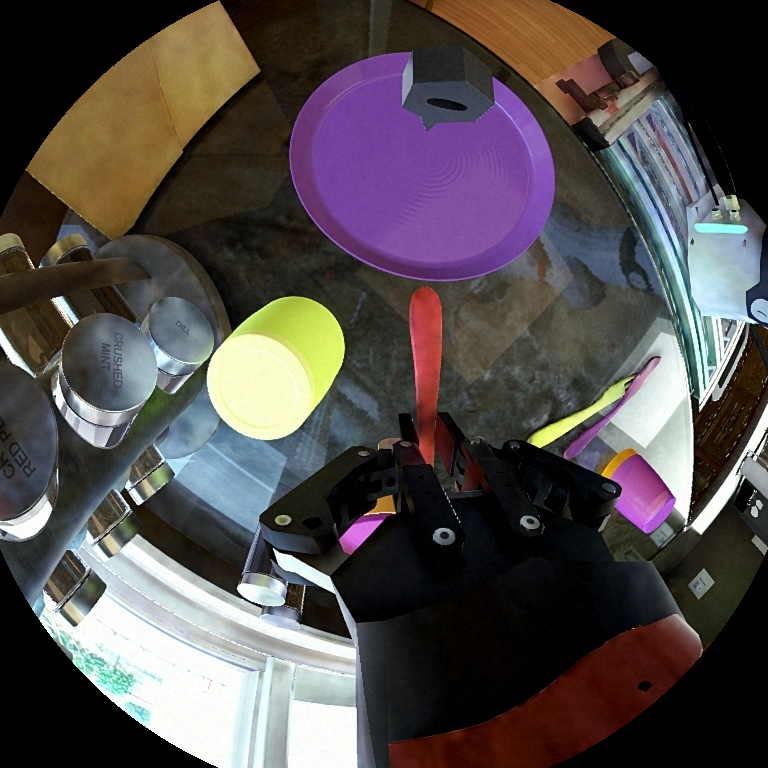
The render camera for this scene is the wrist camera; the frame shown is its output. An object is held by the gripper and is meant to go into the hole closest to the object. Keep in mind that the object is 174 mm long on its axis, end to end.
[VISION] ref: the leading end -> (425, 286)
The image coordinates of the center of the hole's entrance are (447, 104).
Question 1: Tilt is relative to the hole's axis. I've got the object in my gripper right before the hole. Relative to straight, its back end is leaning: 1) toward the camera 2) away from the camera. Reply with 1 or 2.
1
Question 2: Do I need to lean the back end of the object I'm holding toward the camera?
No.
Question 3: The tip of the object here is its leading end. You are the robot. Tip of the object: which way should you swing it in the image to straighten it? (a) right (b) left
a
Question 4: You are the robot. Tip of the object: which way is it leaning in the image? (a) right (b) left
b
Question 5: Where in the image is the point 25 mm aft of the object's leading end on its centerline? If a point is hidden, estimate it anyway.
(425, 330)
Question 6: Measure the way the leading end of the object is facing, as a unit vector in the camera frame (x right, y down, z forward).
[0.00, -0.98, -0.19]
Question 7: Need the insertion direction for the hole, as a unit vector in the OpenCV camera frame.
[0.03, -0.93, -0.37]
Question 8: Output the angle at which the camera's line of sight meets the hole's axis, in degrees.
55.4
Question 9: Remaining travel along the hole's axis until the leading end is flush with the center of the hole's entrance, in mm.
117.8 mm
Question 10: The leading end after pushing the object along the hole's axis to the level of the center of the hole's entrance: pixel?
(430, 103)
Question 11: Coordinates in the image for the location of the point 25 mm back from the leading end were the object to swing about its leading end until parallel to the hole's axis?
(422, 329)
